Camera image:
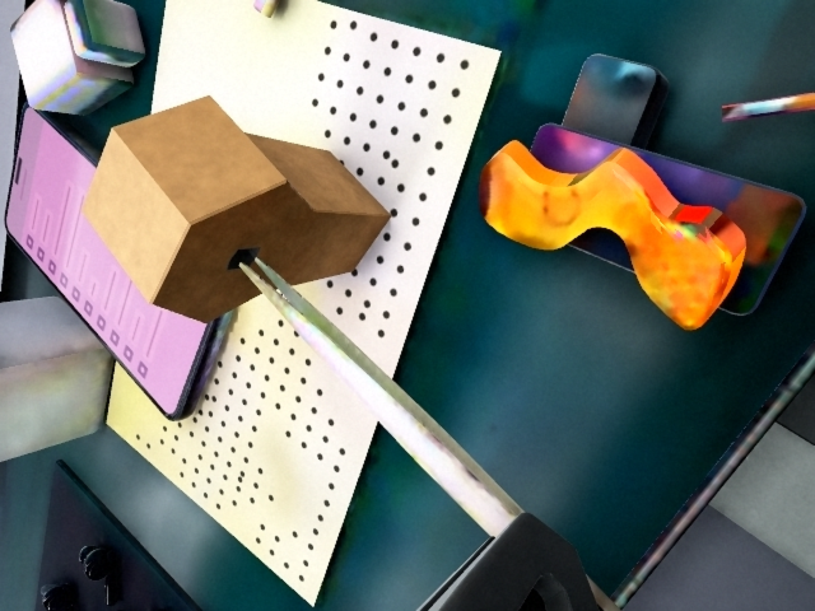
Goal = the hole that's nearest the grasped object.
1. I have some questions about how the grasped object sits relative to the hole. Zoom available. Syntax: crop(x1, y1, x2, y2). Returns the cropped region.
crop(220, 220, 350, 350)
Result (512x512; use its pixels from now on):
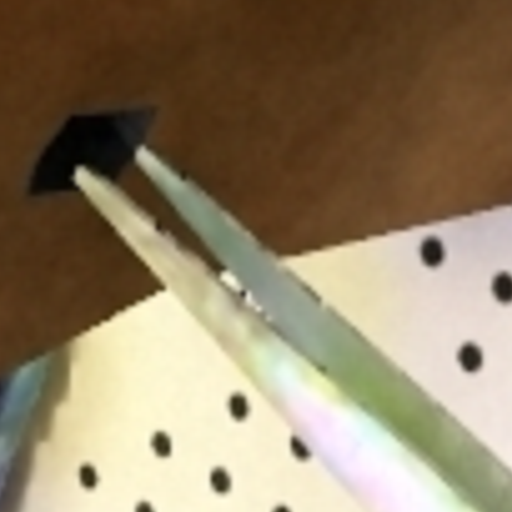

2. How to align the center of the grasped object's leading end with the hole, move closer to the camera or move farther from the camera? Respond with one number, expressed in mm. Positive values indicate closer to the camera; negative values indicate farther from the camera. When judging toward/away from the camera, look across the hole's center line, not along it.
0

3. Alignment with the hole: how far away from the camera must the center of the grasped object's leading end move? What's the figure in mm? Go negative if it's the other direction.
0

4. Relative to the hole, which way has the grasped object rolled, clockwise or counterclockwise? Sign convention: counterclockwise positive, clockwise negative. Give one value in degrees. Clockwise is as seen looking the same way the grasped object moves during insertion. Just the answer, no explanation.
4.9

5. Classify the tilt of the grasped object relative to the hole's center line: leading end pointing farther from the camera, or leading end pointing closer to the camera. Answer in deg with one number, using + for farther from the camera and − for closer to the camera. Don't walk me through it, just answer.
-6.5

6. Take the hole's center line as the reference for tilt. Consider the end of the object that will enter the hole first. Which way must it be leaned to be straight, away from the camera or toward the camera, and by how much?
Away from the camera, 6.5°

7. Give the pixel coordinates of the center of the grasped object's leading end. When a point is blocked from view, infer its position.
(110, 159)

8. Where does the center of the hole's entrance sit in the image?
(90, 152)

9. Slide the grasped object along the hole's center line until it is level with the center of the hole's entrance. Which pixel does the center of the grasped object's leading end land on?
(96, 143)

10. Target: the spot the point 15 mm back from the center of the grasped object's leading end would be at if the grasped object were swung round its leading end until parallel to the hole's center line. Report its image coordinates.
(249, 328)

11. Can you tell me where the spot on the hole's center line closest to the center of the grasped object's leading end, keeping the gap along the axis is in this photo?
(104, 168)
